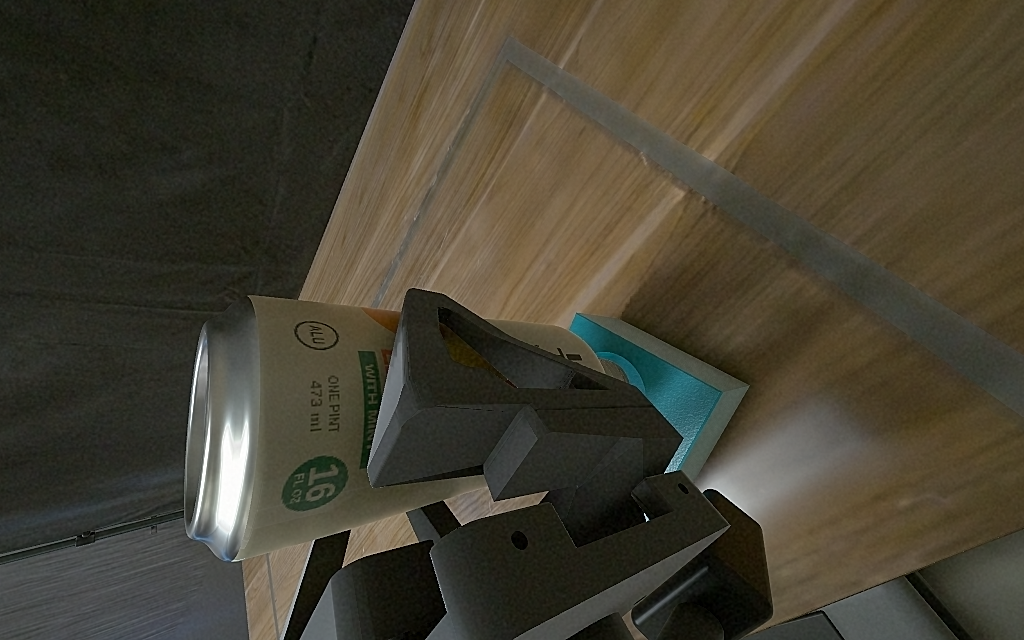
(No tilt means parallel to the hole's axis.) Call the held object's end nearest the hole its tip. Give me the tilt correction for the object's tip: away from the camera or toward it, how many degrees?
Away from the camera, 3°

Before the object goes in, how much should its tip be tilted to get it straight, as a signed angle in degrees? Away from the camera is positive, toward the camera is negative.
+3°

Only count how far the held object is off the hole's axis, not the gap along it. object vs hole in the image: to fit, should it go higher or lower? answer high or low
low

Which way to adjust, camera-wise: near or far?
Far.

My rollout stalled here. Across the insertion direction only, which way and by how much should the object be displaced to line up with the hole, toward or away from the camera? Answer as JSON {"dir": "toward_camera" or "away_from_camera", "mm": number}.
{"dir": "away_from_camera", "mm": 3.2}

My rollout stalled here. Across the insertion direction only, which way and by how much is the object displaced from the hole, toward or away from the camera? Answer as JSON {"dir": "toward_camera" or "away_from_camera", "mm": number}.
{"dir": "toward_camera", "mm": 3.2}
